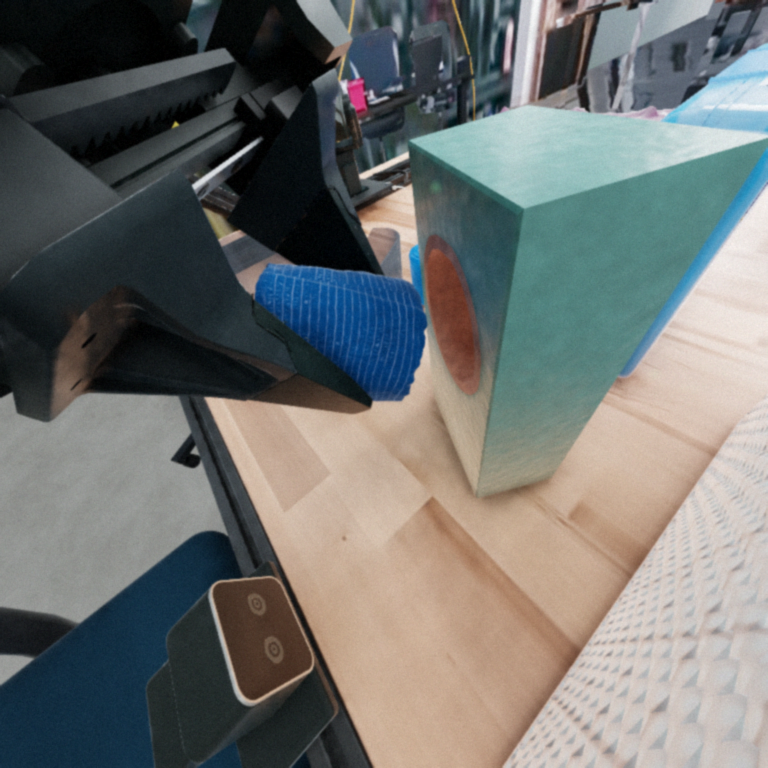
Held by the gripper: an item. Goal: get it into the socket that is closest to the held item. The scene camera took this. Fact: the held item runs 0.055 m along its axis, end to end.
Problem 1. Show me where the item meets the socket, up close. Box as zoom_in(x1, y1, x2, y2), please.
zoom_in(190, 190, 510, 510)
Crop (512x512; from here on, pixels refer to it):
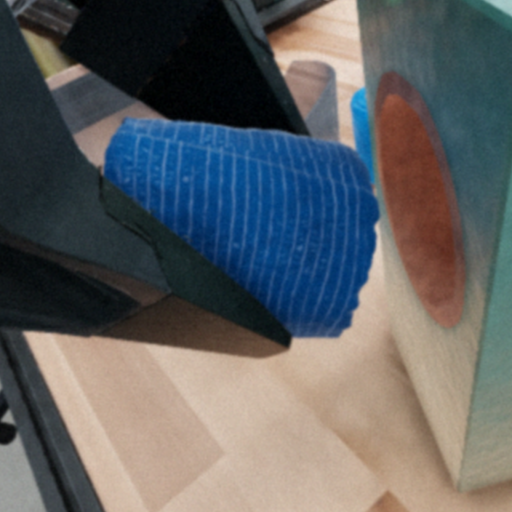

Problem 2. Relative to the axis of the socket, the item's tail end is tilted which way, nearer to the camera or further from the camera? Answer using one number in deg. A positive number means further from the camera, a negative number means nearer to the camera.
-11

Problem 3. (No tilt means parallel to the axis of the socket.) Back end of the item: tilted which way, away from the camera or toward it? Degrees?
Toward the camera, 11°

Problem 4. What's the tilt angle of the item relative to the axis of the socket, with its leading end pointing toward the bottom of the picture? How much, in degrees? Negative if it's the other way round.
+21

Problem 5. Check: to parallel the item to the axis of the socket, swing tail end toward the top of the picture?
no

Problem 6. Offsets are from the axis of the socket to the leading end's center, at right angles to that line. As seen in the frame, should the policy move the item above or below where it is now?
Above

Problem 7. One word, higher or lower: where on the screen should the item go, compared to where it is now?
higher

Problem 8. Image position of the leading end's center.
x=347, y=245

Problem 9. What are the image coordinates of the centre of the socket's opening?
x=411, y=206

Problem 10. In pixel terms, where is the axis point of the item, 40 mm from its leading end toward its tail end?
x=187, y=229

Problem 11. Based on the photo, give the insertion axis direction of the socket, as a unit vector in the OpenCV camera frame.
[0.96, -0.27, -0.02]

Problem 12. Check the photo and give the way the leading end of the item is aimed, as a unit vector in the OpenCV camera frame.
[0.98, 0.06, 0.21]

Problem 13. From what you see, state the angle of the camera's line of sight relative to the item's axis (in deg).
74°

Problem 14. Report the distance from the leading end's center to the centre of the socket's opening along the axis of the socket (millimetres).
18.5 mm

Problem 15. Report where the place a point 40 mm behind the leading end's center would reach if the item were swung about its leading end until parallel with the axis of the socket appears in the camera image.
x=199, y=287

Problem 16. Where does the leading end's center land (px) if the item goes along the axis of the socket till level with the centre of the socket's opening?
x=417, y=225

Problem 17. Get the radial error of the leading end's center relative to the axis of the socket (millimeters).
5.2 mm
